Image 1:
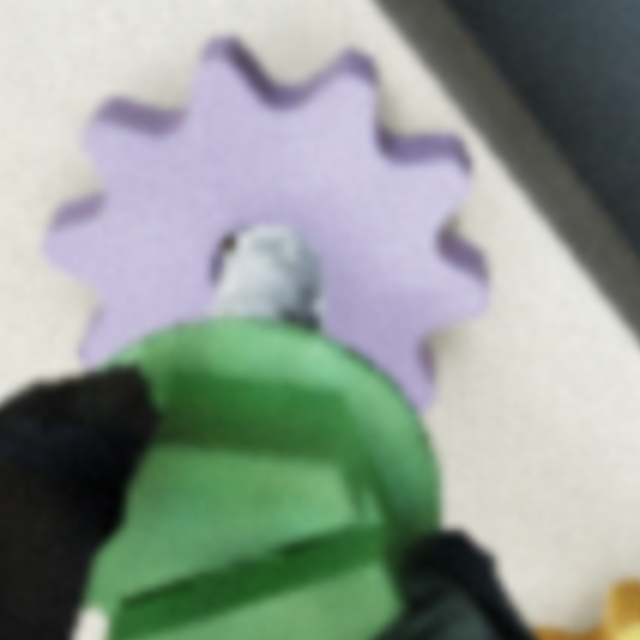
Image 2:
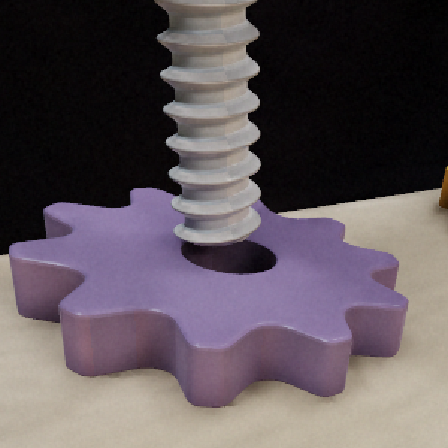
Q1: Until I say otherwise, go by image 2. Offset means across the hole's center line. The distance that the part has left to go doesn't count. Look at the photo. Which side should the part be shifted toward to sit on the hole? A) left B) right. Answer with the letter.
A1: B
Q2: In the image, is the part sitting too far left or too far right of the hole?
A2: Left
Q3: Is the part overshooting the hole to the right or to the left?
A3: left
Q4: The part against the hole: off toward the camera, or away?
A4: away
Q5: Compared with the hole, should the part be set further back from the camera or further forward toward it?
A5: Further forward
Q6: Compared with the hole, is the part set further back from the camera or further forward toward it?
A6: Further back
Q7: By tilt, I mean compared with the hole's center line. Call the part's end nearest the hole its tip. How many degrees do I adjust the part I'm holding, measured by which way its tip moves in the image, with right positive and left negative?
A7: -4°
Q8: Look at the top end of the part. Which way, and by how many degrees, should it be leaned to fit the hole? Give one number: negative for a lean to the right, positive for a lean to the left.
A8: -4°
